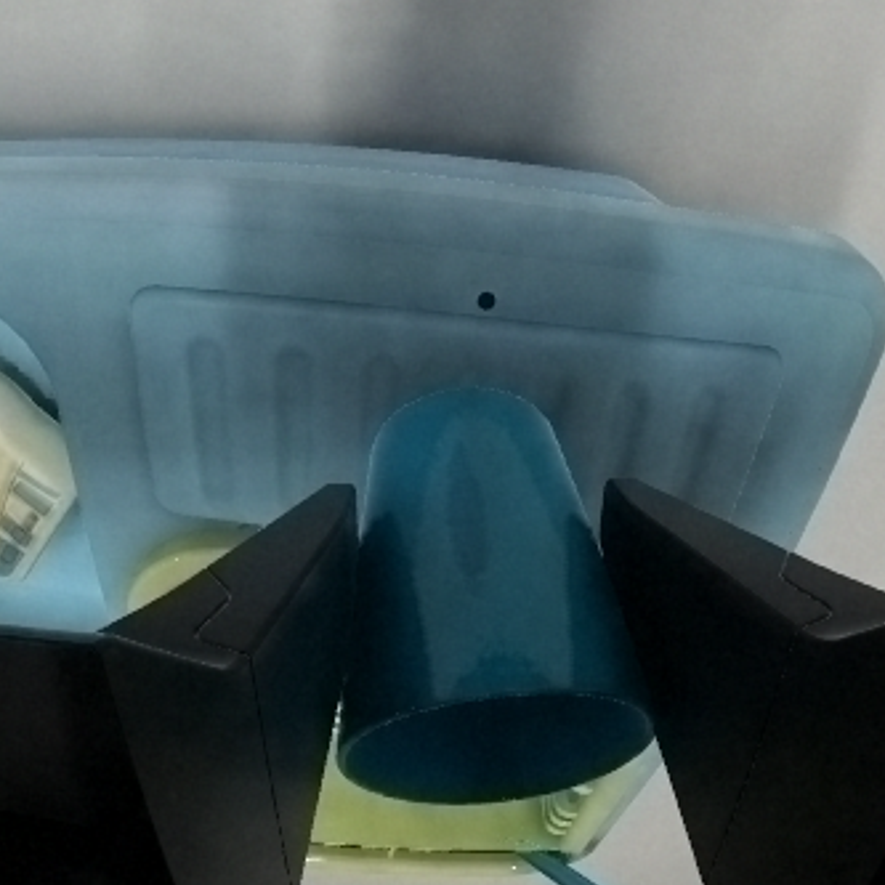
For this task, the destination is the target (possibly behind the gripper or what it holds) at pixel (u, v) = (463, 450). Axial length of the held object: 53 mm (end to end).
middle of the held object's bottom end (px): x=463, y=453
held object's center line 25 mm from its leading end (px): x=478, y=578
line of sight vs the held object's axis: 48°
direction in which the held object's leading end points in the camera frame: [-0.03, -0.66, 0.75]
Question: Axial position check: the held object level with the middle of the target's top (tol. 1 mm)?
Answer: no
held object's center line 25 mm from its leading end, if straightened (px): x=472, y=563
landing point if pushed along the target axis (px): x=459, y=411
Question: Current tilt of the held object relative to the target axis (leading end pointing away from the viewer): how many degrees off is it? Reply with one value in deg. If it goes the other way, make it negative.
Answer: -8
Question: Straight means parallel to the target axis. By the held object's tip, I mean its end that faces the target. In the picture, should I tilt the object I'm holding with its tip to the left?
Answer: No
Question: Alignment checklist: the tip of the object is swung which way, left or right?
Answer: left
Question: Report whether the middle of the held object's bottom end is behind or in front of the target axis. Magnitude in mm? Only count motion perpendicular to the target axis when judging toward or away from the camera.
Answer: 9 mm in front
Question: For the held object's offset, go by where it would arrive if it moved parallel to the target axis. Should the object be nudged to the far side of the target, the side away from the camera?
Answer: Yes
